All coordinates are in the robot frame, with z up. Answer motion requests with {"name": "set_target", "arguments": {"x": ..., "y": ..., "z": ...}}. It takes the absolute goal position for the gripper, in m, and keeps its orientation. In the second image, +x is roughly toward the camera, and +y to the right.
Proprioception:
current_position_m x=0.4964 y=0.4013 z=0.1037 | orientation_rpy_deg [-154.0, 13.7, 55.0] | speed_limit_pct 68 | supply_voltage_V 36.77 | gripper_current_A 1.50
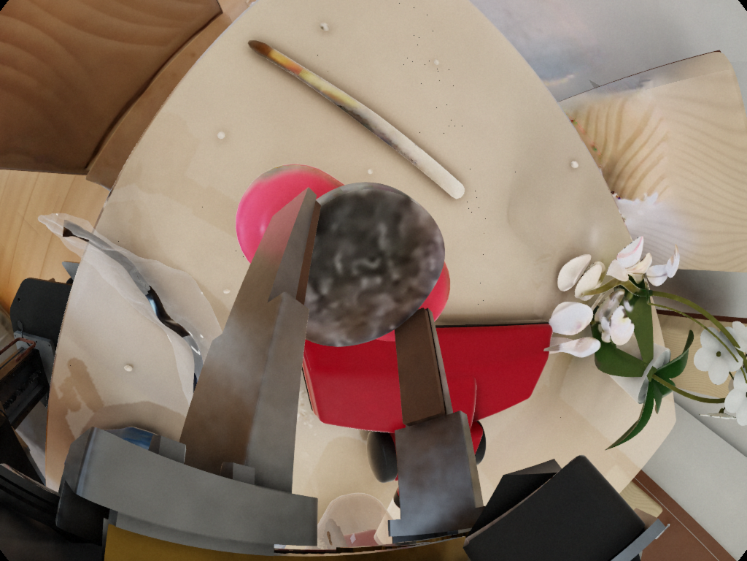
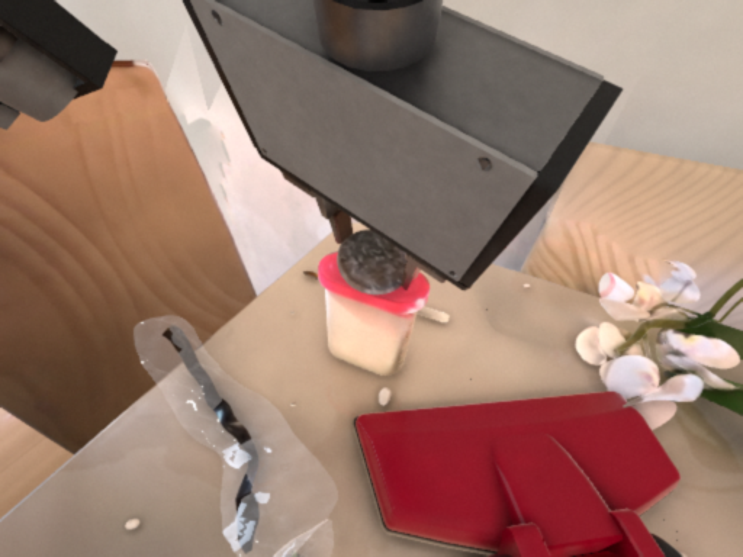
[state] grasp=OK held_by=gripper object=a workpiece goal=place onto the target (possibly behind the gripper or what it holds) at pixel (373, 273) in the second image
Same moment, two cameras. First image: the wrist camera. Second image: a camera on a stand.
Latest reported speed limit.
68%
